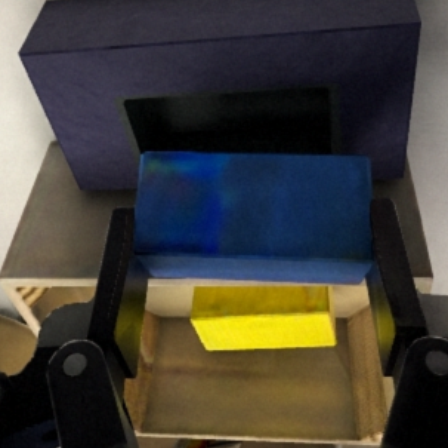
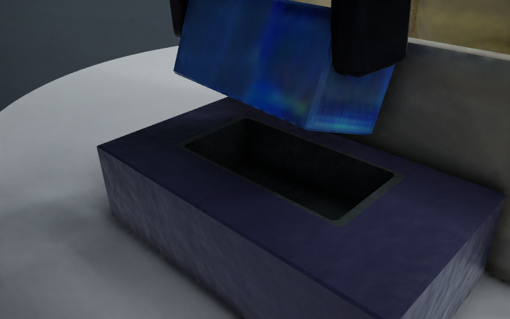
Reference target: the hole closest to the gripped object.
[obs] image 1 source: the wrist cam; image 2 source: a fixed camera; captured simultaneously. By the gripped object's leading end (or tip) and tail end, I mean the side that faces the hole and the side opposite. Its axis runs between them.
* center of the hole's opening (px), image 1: (230, 131)
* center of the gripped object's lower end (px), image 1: (255, 171)
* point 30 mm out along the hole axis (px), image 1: (223, 209)
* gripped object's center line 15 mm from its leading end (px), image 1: (253, 224)
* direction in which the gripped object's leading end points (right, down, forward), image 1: [0.06, -0.91, 0.41]
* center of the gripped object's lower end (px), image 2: (264, 102)
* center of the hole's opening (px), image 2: (281, 159)
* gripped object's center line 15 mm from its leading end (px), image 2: (278, 51)
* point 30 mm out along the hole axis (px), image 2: (282, 61)
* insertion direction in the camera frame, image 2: [0.03, 0.87, 0.49]
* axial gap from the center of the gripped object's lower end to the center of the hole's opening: 16.1 mm
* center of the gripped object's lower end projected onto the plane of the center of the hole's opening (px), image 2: (265, 149)
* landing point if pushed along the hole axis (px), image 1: (256, 132)
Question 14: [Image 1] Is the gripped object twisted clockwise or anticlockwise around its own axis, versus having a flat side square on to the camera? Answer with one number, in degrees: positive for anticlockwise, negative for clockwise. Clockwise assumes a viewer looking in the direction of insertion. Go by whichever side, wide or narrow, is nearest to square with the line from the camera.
2
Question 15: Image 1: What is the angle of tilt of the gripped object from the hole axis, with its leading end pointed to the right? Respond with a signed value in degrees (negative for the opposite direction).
-1
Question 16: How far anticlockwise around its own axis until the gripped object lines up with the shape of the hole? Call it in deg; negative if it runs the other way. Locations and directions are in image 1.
4
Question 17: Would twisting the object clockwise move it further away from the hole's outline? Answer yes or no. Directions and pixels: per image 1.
Yes
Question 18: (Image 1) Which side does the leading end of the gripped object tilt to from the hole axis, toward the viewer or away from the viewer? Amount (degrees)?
22 degrees toward
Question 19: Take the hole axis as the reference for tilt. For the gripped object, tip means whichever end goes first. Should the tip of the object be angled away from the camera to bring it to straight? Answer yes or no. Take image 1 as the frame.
yes
